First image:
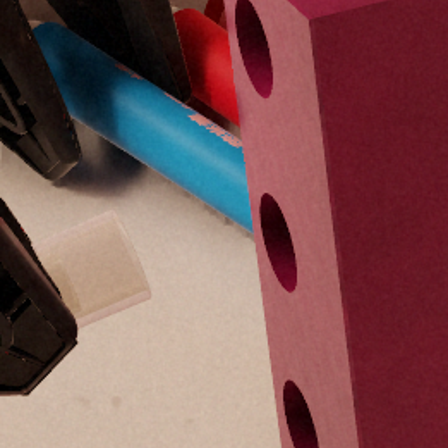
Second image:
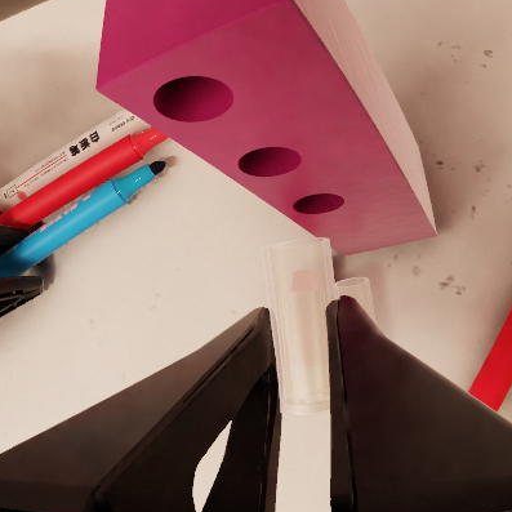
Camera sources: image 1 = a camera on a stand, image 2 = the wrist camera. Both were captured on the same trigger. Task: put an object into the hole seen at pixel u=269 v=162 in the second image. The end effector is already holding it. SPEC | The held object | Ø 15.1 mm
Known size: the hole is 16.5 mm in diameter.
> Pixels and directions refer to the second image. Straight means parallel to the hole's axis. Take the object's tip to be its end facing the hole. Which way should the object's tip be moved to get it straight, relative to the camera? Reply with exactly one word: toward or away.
away
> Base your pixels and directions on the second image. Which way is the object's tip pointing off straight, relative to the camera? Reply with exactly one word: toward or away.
toward
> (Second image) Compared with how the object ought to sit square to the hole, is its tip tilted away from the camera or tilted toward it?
Toward it
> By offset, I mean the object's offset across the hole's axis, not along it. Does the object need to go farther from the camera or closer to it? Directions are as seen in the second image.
Farther from the camera, by 11.5 mm.
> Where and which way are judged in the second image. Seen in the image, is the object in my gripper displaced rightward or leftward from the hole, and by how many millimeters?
Rightward, 4.0 mm
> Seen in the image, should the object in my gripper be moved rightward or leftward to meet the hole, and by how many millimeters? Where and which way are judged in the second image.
Leftward, 4.0 mm
